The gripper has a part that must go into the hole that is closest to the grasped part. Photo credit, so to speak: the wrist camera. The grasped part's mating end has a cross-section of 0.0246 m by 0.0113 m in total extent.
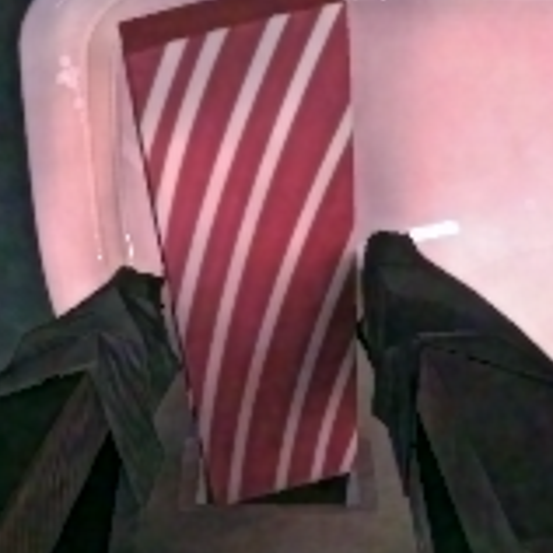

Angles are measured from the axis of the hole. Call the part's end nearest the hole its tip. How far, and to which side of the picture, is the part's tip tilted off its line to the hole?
5.8° to the right
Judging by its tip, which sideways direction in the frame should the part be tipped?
Left
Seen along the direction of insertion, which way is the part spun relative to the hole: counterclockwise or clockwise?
It's spun counterclockwise.
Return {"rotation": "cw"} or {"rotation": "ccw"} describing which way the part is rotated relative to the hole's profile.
{"rotation": "ccw"}
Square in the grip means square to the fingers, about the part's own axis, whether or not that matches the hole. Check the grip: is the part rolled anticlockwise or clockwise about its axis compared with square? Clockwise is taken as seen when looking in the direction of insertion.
anticlockwise
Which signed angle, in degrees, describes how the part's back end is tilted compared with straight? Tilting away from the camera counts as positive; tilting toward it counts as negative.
-2.4°
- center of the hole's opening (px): (278, 474)
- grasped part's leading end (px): (278, 465)
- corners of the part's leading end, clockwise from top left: (202, 459), (336, 424), (357, 470), (215, 508)
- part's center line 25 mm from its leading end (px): (265, 356)
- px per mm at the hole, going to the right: 5.9
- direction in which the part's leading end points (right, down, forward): [0.11, 0.78, 0.61]
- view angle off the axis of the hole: 41.2°
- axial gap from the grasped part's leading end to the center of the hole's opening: 1.9 mm
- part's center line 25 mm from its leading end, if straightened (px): (282, 352)
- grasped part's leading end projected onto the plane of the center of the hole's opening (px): (278, 472)
